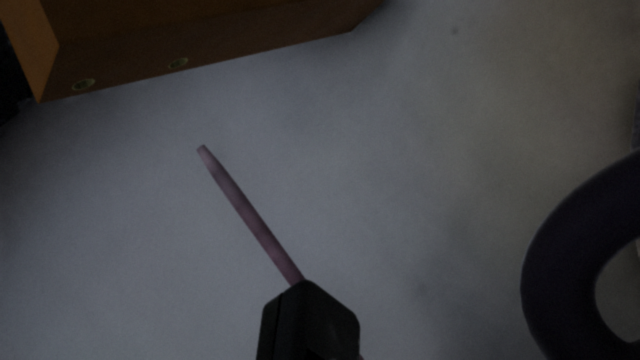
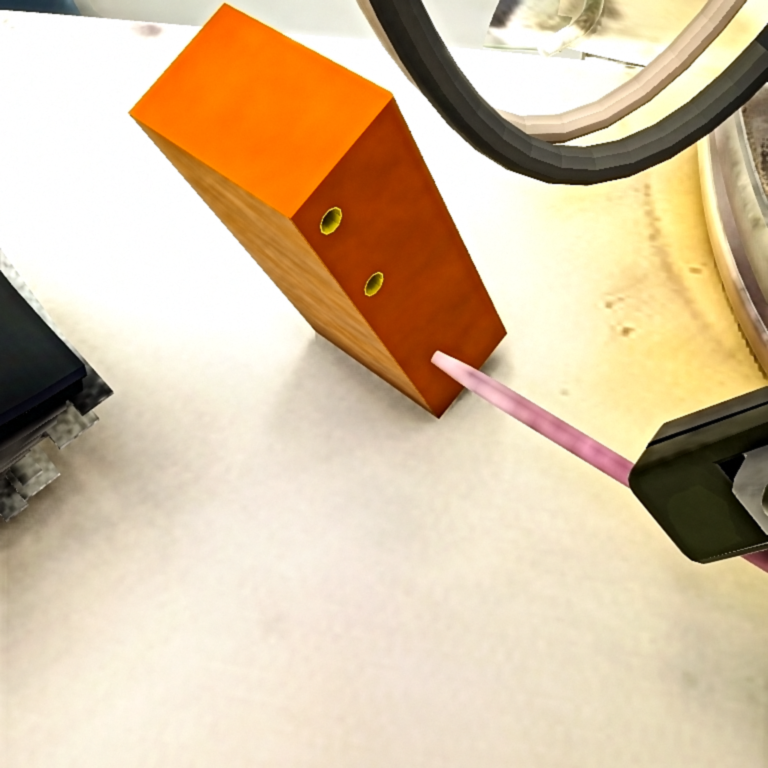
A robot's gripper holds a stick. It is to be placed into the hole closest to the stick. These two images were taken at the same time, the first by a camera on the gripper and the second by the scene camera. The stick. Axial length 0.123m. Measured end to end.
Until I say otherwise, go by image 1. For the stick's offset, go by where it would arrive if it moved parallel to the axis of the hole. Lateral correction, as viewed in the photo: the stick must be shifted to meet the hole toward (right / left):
Right
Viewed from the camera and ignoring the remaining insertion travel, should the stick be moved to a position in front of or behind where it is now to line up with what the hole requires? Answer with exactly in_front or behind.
in_front
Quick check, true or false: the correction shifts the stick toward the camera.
True
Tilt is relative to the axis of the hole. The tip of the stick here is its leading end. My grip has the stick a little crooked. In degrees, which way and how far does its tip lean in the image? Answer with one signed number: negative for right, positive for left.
11°
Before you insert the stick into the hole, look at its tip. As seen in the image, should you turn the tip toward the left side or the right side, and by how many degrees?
The right side, 11 degrees
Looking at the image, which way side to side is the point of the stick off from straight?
Left
